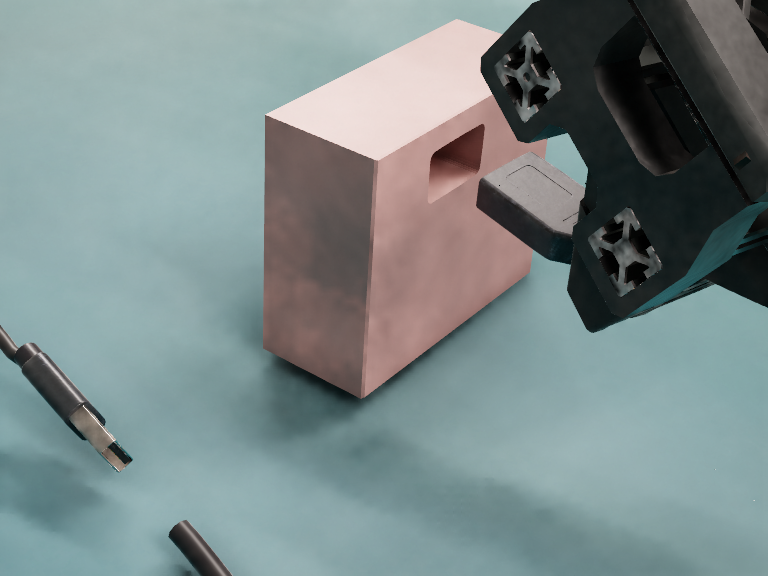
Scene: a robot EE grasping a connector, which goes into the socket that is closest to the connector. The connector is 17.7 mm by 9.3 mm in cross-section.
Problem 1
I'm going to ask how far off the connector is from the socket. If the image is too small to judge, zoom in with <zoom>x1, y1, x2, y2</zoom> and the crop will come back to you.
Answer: <zoom>380, 60, 640, 320</zoom>
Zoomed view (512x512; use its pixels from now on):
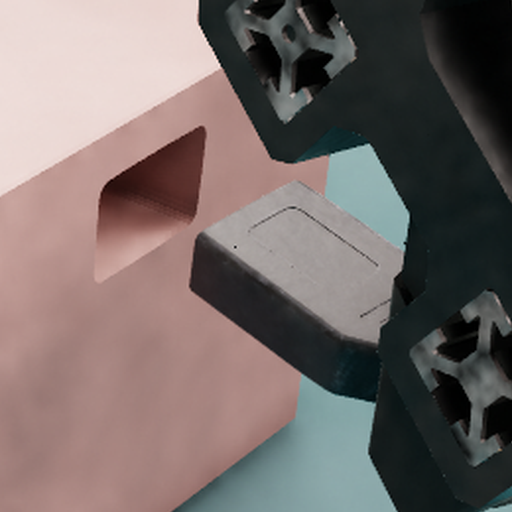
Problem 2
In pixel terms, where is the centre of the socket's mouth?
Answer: [150, 203]
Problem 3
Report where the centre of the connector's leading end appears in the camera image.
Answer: [241, 233]
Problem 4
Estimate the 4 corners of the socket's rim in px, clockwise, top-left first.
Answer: [100, 184], [207, 120], [197, 221], [91, 288]
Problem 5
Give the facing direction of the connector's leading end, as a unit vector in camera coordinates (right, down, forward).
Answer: [-0.66, -0.55, 0.51]
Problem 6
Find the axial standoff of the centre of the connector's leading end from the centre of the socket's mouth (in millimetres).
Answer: 14 mm
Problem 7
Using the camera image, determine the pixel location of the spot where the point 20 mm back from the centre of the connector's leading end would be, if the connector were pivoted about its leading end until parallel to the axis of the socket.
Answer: [390, 292]
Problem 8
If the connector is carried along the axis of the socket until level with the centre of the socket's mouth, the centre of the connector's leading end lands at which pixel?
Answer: [141, 193]
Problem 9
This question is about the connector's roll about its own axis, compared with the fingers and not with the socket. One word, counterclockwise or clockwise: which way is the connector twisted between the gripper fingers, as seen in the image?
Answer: counterclockwise
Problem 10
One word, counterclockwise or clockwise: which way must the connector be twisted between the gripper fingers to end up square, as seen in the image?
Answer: clockwise
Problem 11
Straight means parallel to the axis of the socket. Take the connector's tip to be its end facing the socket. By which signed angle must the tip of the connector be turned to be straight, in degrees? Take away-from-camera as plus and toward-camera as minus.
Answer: -4°
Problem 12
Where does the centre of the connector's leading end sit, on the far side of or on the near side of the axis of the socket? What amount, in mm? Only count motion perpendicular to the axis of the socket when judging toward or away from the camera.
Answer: near side, 3 mm
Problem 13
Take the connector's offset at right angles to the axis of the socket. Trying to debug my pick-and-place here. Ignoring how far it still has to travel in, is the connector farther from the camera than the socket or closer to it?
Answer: Closer
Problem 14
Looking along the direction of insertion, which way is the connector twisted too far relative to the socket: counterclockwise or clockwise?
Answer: counterclockwise
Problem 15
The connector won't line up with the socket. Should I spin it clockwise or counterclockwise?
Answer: Spin it 7° clockwise.
